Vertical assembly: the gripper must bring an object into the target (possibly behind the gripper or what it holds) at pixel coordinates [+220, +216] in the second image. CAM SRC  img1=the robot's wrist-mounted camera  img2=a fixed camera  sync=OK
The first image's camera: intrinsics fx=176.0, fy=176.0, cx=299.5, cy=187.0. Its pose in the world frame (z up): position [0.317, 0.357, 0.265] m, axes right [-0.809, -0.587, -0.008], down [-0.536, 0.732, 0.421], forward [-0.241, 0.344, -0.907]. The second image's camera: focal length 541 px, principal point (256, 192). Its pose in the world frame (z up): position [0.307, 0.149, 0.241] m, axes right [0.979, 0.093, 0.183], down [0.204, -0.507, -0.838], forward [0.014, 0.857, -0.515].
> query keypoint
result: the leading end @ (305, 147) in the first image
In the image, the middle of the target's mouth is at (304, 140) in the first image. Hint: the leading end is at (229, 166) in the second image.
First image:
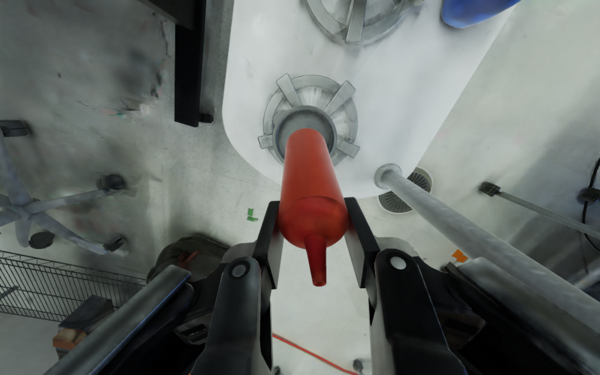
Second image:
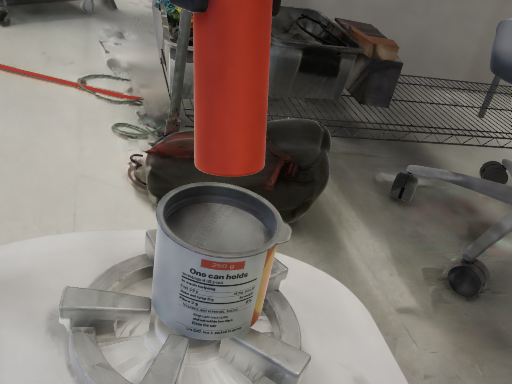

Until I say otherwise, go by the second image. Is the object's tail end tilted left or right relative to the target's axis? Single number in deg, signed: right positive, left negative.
-9

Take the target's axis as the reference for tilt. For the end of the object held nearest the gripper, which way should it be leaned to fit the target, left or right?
right

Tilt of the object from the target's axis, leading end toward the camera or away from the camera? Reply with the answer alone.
toward

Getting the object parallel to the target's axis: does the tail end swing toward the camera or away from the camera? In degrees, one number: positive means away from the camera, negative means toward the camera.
-11

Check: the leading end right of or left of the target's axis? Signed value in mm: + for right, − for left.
-0.2
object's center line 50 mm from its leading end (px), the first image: (309, 181)
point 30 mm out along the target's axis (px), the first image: (305, 147)
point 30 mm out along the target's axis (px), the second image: (230, 166)
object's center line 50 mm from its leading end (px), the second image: (231, 61)
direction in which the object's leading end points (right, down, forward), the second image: [-0.04, 0.94, 0.35]
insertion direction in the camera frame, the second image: [-0.18, 0.84, 0.51]
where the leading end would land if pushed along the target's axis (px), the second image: (220, 216)
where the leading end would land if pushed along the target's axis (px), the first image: (305, 140)
